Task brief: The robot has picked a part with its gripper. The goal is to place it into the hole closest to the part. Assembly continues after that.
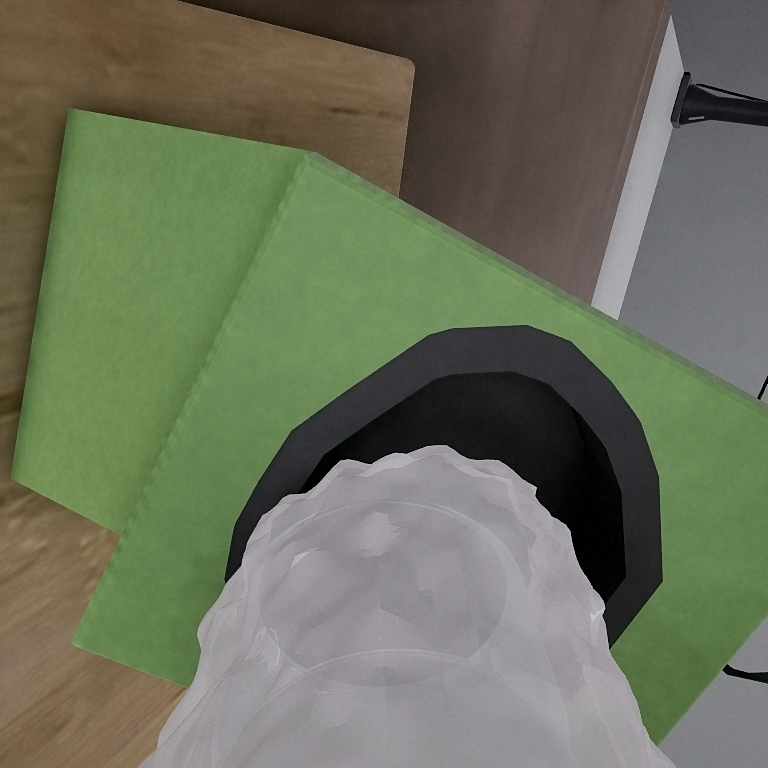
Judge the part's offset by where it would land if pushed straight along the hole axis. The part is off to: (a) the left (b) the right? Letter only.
a

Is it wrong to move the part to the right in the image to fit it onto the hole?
No

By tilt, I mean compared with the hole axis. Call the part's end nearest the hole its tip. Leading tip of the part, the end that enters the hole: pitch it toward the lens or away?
Away

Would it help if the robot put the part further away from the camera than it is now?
No

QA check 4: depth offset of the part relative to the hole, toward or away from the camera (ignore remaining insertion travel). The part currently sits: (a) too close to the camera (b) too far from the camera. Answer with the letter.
b

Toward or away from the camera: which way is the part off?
Away from the camera
